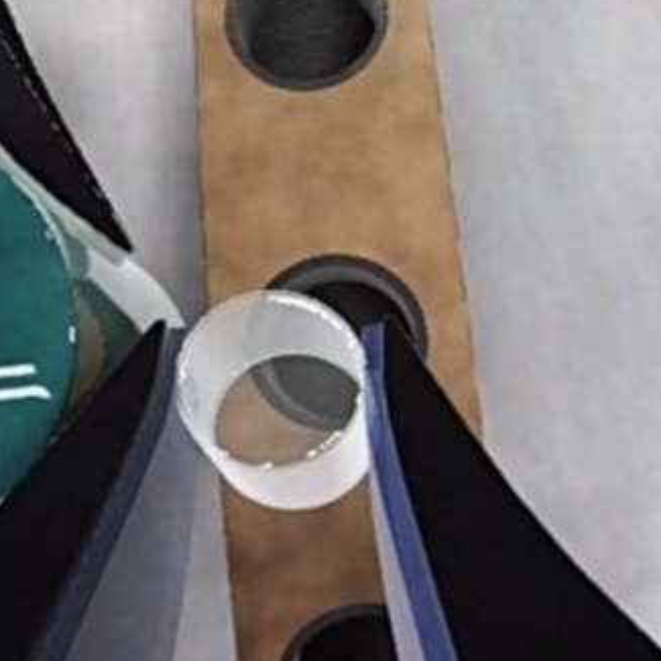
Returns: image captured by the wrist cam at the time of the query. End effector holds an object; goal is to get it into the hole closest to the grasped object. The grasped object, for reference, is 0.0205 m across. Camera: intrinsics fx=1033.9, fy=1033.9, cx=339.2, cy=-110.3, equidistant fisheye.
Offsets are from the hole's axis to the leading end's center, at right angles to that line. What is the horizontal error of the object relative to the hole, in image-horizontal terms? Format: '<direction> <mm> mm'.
left 4.1 mm
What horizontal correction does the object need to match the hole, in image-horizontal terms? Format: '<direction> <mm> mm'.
right 4.1 mm
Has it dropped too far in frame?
Yes
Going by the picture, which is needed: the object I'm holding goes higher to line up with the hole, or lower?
higher
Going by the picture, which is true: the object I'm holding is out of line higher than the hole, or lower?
lower
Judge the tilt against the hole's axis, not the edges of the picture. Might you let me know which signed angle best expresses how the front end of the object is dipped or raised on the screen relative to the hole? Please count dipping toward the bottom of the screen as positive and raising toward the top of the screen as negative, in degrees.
+12°
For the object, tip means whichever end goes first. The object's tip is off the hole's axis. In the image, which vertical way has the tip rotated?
Down
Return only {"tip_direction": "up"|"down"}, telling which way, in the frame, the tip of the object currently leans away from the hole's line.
{"tip_direction": "down"}
